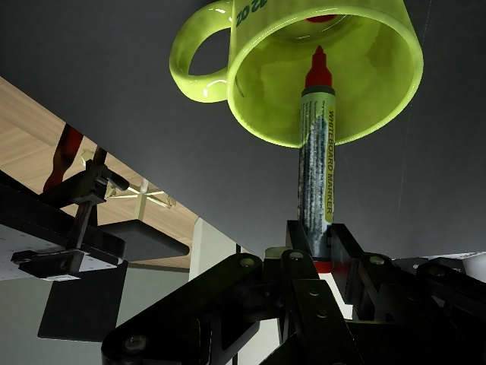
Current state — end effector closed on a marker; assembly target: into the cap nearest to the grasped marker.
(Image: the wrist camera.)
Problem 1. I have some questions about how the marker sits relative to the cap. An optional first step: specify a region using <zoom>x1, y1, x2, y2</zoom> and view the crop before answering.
<zoom>270, 0, 420, 150</zoom>
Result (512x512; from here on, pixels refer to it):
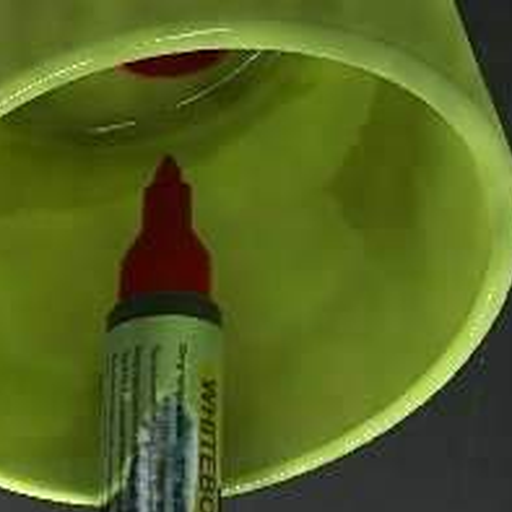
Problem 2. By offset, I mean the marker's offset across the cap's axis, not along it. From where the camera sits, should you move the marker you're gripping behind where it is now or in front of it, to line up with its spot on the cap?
In front
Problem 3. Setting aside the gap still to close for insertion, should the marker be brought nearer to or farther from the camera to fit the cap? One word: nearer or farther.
nearer
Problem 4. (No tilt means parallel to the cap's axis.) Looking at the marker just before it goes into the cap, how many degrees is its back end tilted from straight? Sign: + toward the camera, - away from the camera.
+11°
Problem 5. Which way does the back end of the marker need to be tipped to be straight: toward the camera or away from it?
The back end needs to be tipped away from the camera.
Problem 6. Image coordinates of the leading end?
[168, 155]
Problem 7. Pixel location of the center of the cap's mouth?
[170, 54]
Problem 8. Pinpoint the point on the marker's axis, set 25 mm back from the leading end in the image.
[164, 305]
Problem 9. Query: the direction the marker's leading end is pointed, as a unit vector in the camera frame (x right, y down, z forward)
[0.06, -0.99, 0.14]
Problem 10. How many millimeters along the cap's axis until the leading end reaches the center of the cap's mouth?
13.6 mm
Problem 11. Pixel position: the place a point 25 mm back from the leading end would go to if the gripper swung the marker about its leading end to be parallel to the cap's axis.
[164, 314]
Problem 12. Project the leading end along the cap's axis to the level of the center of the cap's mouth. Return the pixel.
[170, 67]
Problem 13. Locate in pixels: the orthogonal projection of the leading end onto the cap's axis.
[167, 143]
